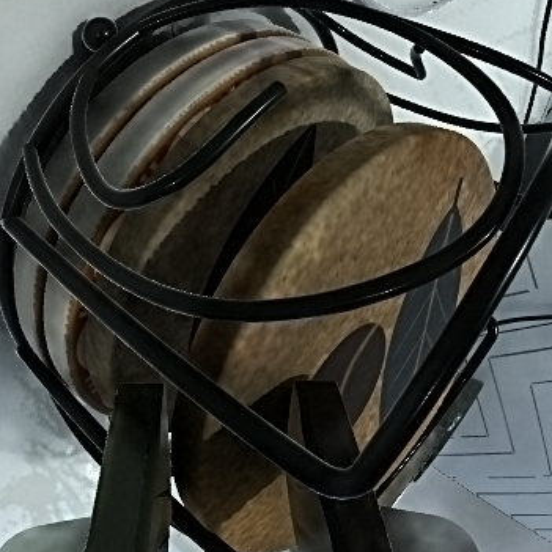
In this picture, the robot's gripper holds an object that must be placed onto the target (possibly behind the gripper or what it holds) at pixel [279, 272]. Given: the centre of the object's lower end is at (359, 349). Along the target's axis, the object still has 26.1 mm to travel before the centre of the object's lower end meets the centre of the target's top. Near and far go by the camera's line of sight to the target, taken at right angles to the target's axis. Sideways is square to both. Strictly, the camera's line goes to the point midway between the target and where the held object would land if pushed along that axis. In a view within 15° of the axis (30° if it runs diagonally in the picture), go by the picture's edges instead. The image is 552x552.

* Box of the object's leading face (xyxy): [168, 120, 471, 533]
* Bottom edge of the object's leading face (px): (240, 534)
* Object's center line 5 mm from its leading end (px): (377, 359)
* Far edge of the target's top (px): (327, 308)
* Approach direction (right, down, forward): [-0.75, -0.47, 0.48]
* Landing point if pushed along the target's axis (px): (267, 285)
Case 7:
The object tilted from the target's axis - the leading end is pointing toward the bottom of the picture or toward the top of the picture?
Down
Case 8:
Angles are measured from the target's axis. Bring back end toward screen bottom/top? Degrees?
Toward screen bottom, 5°
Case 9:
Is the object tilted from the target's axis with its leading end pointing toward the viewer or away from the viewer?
Away
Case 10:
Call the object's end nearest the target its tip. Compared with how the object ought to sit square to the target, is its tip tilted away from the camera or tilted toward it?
Away from the camera
